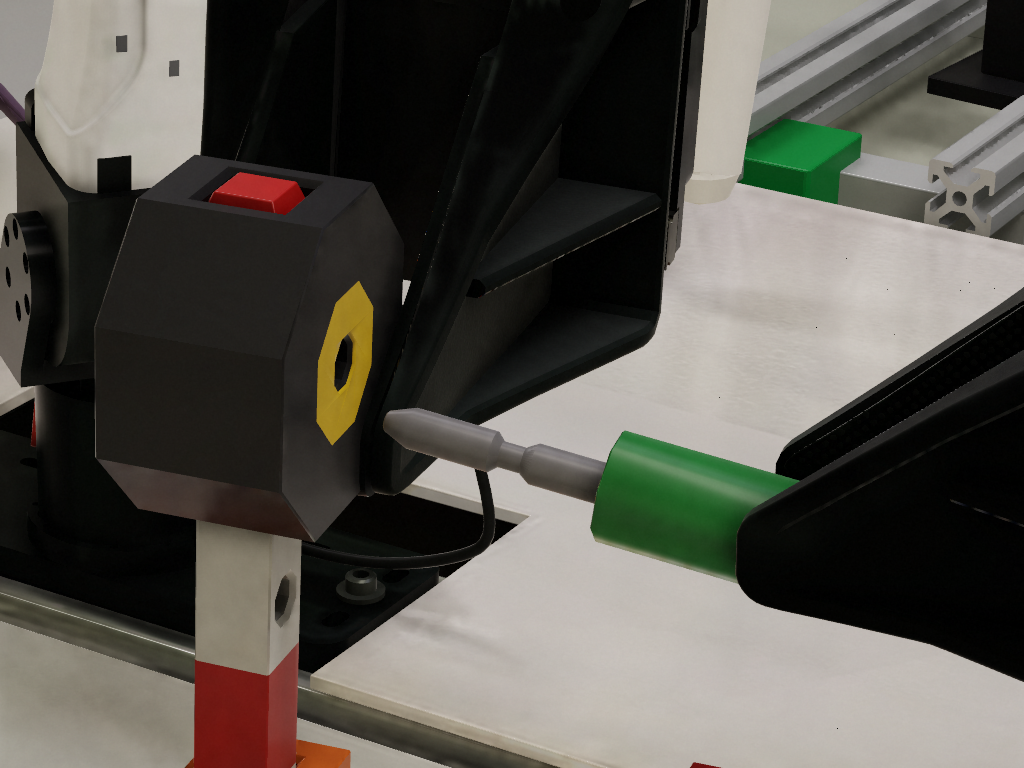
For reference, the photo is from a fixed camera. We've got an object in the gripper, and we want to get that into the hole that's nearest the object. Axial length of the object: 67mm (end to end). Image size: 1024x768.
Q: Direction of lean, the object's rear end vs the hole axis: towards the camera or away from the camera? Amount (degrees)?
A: 3.0° away
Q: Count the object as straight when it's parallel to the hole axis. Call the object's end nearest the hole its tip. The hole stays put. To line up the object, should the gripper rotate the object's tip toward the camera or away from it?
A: Rotate the tip 3.0° away from the camera.
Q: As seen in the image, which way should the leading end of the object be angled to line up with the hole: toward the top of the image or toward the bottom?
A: bottom
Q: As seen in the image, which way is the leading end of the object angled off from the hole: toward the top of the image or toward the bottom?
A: top
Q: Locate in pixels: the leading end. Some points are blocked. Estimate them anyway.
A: [385, 420]
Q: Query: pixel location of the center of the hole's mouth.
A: [344, 363]
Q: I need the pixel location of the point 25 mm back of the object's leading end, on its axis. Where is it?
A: [552, 469]
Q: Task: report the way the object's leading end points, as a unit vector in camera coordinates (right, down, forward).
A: [-0.94, -0.27, 0.21]
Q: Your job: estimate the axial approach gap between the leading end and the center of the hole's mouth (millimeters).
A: 7.7
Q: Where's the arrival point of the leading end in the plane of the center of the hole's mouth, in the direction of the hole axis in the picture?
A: [334, 411]
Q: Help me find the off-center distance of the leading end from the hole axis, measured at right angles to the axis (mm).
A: 7.0
